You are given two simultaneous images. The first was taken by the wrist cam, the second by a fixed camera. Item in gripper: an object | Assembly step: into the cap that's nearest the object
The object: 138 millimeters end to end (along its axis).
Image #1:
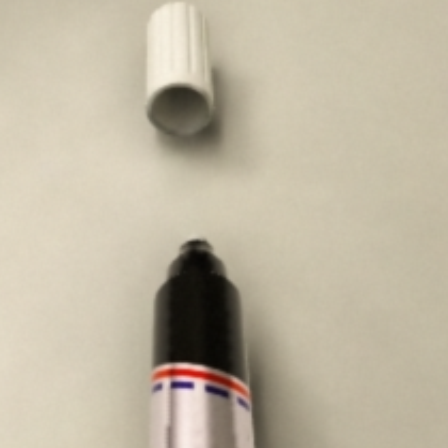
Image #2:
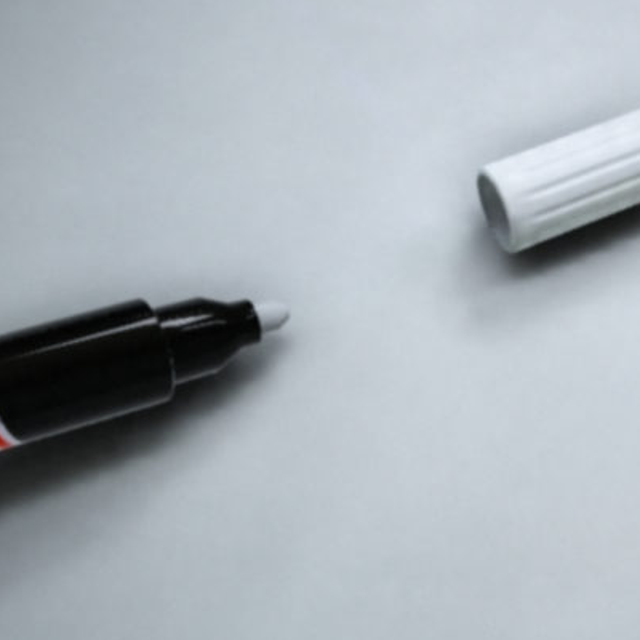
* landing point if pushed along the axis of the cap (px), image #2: (500, 229)
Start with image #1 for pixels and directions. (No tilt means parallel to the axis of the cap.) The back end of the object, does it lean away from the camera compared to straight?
No
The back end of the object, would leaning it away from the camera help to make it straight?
Yes
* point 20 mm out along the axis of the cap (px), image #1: (181, 178)
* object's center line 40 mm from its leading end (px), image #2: (25, 385)
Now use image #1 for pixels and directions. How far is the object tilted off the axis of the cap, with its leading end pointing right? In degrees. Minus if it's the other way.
0
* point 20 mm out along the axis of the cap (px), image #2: (369, 258)
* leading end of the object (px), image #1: (195, 236)
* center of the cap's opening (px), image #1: (179, 110)
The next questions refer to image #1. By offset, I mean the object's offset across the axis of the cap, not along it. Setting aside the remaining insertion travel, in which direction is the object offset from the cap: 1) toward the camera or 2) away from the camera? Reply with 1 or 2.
2
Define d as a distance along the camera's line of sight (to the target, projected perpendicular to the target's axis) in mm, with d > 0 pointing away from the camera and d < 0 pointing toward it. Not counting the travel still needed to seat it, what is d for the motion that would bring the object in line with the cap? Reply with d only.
-1.9
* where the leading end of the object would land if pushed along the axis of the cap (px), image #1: (191, 117)
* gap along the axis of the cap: 33.6 mm
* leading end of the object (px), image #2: (289, 310)
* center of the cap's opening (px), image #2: (494, 211)
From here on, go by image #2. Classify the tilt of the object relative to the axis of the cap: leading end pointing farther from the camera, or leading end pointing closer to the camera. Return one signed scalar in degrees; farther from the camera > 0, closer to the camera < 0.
10
